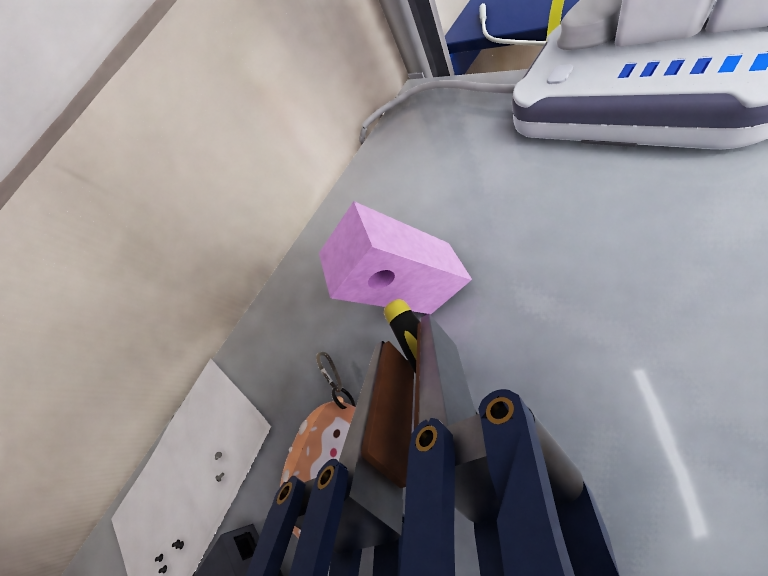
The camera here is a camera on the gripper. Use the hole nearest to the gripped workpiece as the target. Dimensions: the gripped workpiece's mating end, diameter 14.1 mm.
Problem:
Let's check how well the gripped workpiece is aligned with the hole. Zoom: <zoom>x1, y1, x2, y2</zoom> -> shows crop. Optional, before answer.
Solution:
<zoom>330, 250, 440, 360</zoom>
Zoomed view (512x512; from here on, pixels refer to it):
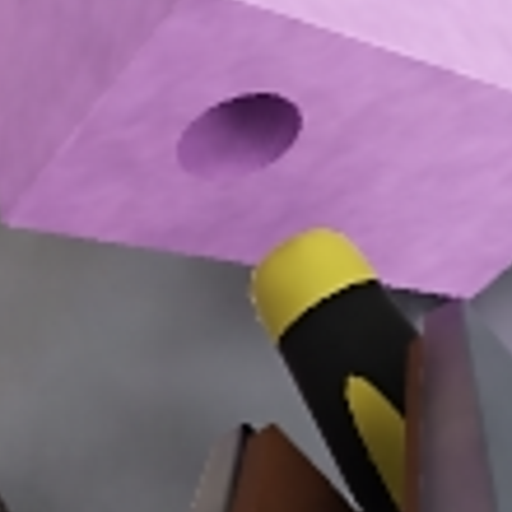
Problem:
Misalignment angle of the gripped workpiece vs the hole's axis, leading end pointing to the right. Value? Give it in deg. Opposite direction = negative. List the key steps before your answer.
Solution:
Leading end at (287, 249)
20 mm back along its center line: (381, 398)
If it were straight, that would be at (349, 403)
The difference has a component of 32.5 px to the right
At about 9.48 px/mm, that's 32.5 / 9.48 = 3.4 mm
Its rear end leans asin(3.4 / 20) = 10° that way, so its leading end points to the left
=> -10
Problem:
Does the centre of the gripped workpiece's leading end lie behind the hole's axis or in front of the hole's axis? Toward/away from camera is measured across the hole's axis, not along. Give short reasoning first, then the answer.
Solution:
Leading end at (287, 249), hole at (239, 138)
Gap along the axis ≈ 14.2 mm
Pushed straight in, it lands at (248, 154)
Its miss has a component of 17.7 px away from the viewer
Scale that way ≈ 4.91 px/mm
Offset = 17.7 / 4.91 = 3.6 mm
=> Behind
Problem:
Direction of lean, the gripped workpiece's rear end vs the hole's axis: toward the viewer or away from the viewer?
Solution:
Away
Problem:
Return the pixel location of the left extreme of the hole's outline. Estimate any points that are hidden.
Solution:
(178, 163)
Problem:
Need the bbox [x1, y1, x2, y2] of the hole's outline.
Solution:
[176, 93, 302, 180]
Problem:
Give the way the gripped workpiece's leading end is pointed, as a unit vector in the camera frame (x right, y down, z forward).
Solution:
[-0.49, -0.77, 0.40]
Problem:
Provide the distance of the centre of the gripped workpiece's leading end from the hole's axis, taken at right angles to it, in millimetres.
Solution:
3.6
